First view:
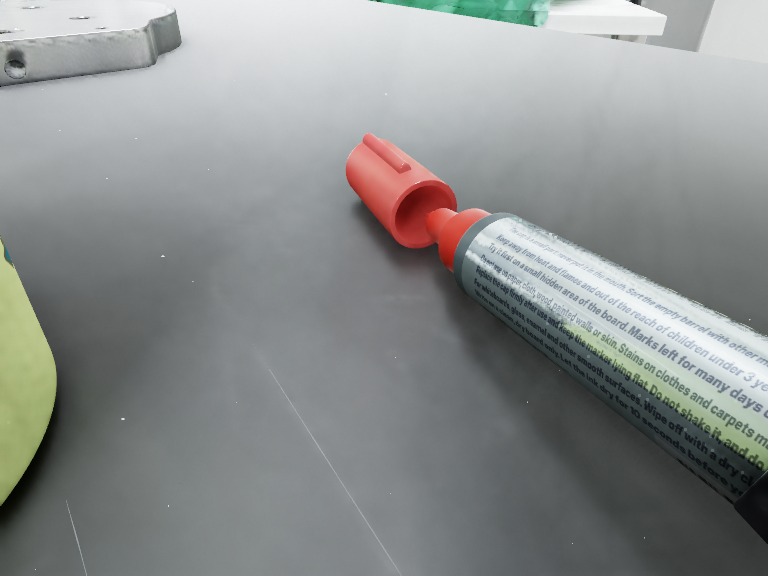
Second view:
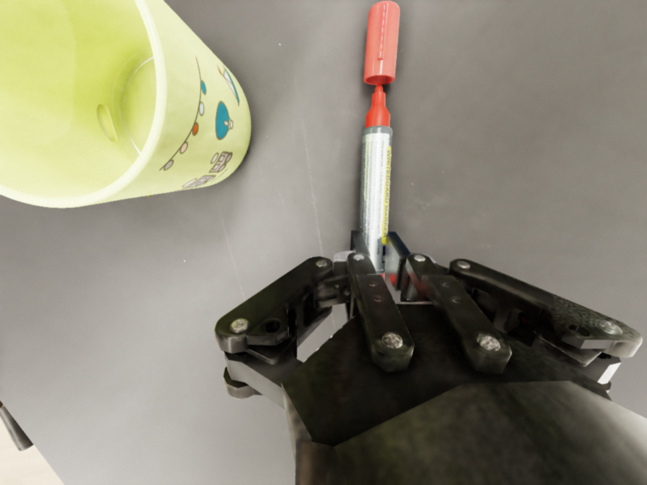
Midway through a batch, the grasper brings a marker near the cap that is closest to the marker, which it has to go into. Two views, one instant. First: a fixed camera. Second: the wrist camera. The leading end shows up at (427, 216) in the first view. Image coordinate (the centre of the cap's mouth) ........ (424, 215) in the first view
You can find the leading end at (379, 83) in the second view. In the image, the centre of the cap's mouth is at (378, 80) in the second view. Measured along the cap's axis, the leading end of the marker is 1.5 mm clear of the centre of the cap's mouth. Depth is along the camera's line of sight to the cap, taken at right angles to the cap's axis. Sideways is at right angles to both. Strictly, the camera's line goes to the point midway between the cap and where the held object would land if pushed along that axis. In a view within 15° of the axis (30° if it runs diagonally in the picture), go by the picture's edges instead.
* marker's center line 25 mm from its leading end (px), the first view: (486, 252)
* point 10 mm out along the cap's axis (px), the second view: (377, 99)
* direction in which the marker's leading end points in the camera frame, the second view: [0.01, -0.99, -0.14]
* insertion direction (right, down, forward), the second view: [0.03, -0.96, -0.27]
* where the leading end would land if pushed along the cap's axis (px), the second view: (379, 80)
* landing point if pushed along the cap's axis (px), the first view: (425, 213)

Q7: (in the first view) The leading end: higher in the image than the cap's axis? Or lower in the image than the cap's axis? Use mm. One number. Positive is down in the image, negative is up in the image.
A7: -1

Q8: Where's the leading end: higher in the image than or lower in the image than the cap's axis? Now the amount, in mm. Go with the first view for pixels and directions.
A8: 1 mm higher

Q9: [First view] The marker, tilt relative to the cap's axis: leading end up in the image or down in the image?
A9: down

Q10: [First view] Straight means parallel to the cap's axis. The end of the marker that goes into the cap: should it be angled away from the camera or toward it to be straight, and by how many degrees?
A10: Toward the camera, 5°

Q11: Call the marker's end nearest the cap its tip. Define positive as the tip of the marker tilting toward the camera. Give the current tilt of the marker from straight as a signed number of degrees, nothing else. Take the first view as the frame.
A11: -5
